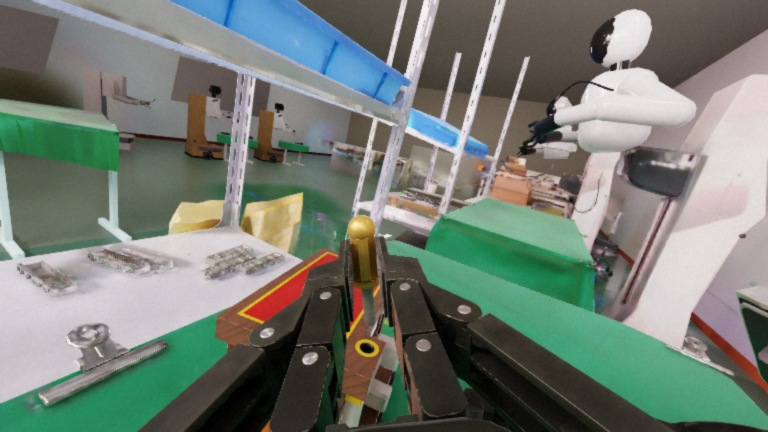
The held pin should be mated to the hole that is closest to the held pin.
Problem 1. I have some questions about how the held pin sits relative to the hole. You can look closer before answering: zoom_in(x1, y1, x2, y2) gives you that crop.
zoom_in(310, 280, 410, 380)
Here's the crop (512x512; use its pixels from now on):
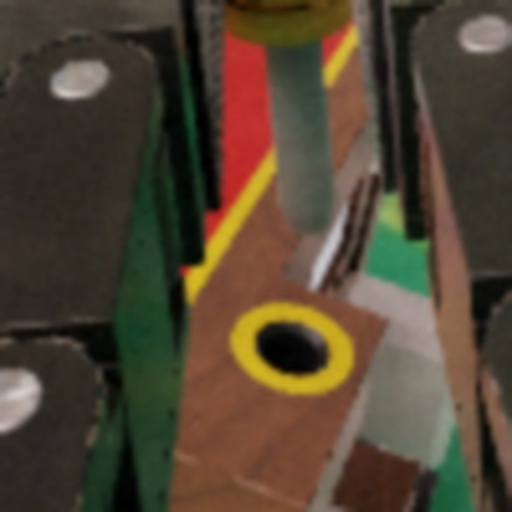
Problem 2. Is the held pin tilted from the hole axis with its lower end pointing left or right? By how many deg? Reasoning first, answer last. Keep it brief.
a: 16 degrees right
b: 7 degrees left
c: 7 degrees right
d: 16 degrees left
Lower end at [309, 224]
20 mm back along its center line: [293, 51]
If it were straight, that would be at [349, 57]
The difference has a component of 55.5 px left
At about 9.83 px/mm, that's 55.5 / 9.83 = 5.6 mm
Its rear end leans asin(5.6 / 20) = 16° that way, so its lower end points right
Answer: a
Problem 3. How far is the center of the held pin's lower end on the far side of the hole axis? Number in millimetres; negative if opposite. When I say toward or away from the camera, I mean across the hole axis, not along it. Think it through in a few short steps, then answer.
Lower end at [309, 224], hole at [293, 347]
Gap along the axis ≈ 12.5 mm
Pushed straight in, it lands at [286, 324]
Its miss has a component of 20.8 px farther from the camera
Scale that way ≈ 6.5 px/mm
Offset = 20.8 / 6.5 = 3.2 mm
Answer: 3.2
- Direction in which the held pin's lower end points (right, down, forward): [0.07, 0.97, 0.23]
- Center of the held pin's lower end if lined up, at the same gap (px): [316, 246]
